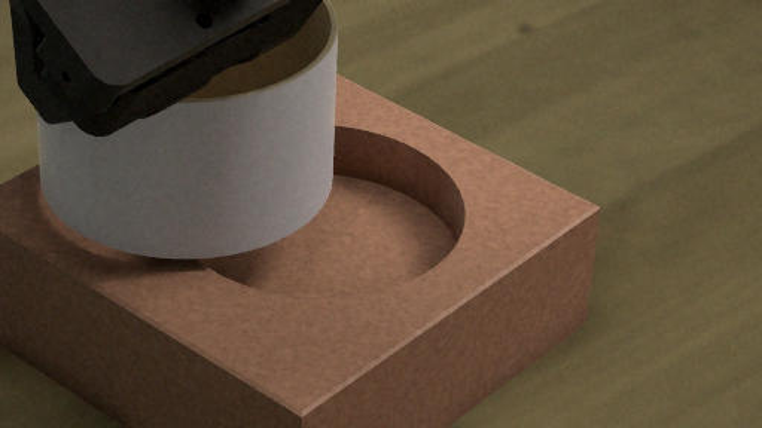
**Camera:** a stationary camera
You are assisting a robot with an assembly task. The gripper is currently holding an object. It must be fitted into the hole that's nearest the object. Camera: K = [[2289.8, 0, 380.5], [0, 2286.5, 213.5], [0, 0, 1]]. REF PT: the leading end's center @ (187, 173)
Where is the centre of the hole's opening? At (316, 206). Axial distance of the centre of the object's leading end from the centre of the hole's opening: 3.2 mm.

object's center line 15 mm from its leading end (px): (186, 127)
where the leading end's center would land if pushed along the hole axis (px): (187, 182)
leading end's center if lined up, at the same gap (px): (317, 197)
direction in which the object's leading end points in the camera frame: [-0.04, 0.82, 0.57]
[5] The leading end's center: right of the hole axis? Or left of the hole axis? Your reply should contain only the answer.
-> left
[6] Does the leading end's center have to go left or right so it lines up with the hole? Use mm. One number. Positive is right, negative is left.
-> 35.5
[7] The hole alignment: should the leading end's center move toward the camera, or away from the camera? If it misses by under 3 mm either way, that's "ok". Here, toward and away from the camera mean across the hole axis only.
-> toward
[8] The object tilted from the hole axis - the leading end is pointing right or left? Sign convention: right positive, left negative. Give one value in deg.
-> 0.4
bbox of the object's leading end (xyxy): [40, 96, 332, 258]
